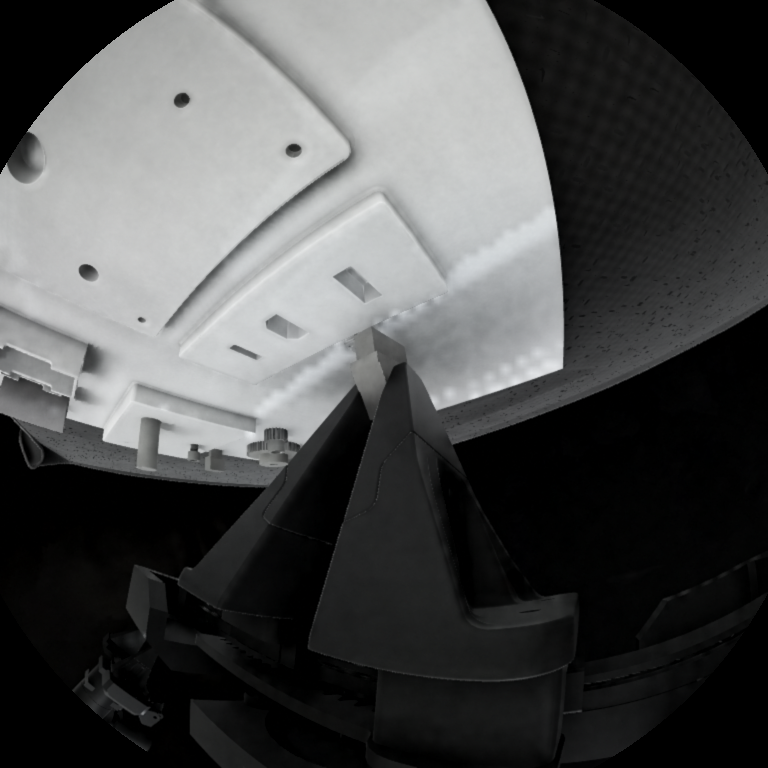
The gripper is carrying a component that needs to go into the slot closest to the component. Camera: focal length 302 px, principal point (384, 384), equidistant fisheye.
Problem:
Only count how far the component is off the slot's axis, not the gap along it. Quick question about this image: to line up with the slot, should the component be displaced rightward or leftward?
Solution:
It should be displaced leftward.
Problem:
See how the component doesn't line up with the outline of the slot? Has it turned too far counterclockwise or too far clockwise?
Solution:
counterclockwise
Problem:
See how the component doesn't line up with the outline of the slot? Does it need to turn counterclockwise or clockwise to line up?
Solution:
clockwise
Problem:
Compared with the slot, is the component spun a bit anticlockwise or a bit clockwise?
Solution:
anticlockwise
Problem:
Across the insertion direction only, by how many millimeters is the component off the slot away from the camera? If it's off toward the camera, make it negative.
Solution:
+3 mm
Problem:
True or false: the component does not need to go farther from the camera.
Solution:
True
